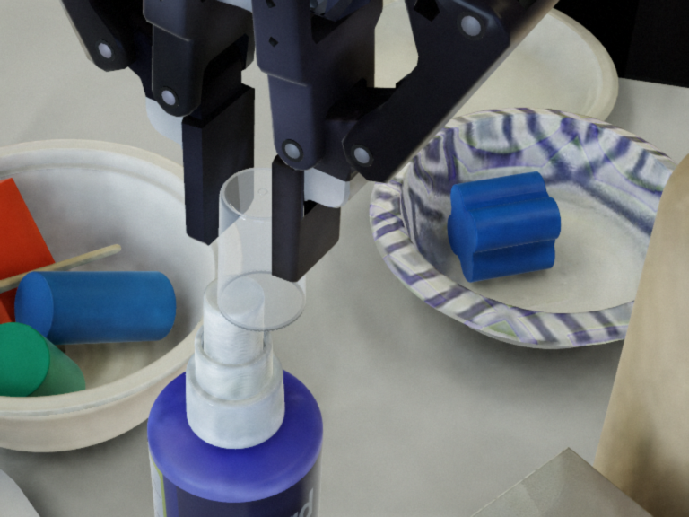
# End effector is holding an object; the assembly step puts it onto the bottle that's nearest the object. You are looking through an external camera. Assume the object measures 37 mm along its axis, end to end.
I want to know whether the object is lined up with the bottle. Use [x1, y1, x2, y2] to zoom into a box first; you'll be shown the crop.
[150, 150, 370, 370]
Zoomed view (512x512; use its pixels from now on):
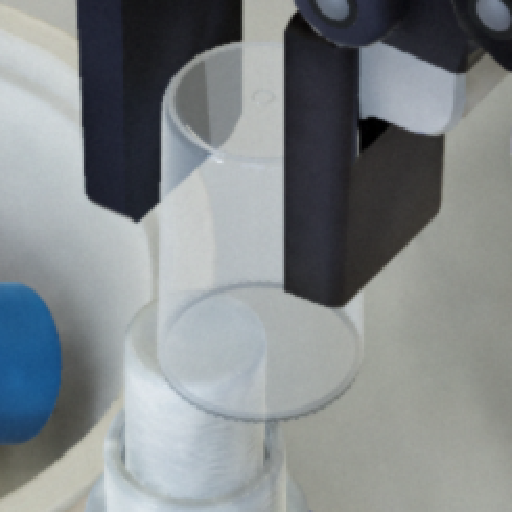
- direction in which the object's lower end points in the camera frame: [-0.05, 0.74, 0.67]
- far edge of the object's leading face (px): (258, 282)
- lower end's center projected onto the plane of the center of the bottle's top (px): (260, 357)
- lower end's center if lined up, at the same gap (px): (195, 329)
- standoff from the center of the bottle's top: 1 mm
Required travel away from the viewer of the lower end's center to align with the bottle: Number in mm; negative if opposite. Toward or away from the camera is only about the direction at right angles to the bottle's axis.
4
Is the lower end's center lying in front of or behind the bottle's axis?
in front
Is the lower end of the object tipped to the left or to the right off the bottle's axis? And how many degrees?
0 degrees
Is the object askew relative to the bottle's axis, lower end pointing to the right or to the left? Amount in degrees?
0 degrees
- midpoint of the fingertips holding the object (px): (268, 205)
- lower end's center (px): (260, 351)
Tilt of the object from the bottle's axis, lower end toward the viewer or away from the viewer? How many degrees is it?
1 degree toward
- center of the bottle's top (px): (195, 335)
